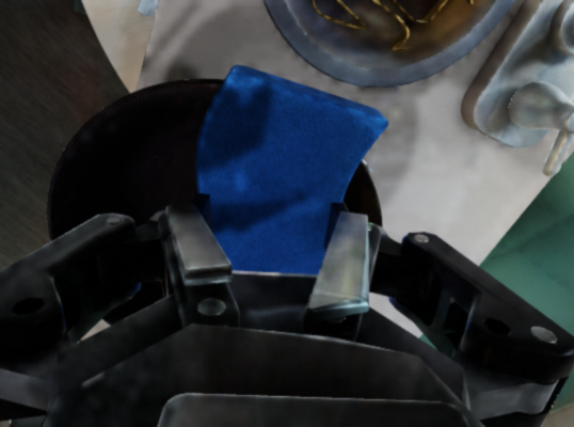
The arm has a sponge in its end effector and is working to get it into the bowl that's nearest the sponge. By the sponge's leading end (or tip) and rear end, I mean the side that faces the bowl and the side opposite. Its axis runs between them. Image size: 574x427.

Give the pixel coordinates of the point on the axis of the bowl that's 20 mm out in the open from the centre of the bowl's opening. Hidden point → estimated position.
(214, 273)

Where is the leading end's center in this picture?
(272, 202)

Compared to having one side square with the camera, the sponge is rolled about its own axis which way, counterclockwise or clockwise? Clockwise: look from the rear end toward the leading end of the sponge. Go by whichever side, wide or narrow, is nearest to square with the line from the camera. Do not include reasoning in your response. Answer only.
Clockwise

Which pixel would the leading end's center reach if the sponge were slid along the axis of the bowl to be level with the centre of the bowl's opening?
(272, 196)

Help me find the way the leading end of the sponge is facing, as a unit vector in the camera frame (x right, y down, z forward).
[-0.03, -0.51, 0.86]

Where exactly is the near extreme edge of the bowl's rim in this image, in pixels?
(234, 85)

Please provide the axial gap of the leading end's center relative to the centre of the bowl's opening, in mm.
6.3

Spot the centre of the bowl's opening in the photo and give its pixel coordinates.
(219, 250)

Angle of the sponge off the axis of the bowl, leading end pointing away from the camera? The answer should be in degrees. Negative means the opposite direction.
-2.2

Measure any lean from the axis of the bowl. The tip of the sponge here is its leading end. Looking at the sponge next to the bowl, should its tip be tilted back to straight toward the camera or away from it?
Its tip should be tilted back away from the camera.

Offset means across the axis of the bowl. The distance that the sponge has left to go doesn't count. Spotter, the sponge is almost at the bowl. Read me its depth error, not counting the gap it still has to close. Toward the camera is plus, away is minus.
+34.7 mm

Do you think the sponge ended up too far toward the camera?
Yes

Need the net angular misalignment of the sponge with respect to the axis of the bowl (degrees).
2.2
